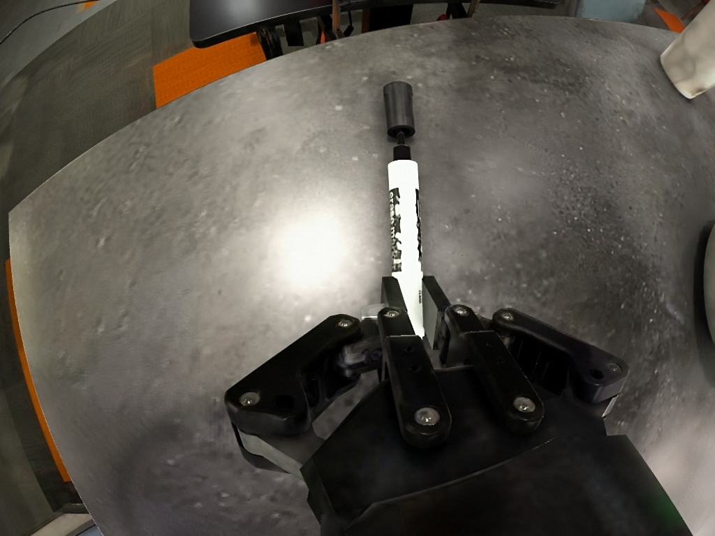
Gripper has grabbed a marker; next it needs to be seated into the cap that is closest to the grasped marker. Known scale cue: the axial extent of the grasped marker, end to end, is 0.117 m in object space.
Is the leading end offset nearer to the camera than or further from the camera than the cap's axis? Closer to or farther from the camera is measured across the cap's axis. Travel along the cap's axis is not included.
Nearer

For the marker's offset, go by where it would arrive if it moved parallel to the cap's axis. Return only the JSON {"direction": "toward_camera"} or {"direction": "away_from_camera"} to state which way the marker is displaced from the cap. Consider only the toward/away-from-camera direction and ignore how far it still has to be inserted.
{"direction": "toward_camera"}

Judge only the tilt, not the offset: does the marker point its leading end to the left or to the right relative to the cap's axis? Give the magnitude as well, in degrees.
1° right

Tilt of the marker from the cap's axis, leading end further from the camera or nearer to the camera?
Nearer

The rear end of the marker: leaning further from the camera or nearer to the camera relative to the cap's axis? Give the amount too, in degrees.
2° further
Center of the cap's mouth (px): (401, 132)
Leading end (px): (400, 131)
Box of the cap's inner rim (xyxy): [392, 127, 410, 136]
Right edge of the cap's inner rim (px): (410, 131)
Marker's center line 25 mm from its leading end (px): (403, 172)
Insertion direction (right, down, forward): [-0.02, -0.99, 0.12]
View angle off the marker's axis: 62°
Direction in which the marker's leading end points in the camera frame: [-0.02, -1.00, 0.08]
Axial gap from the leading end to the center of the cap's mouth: 2.5 mm
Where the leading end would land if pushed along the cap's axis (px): (400, 127)
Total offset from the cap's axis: 5.2 mm
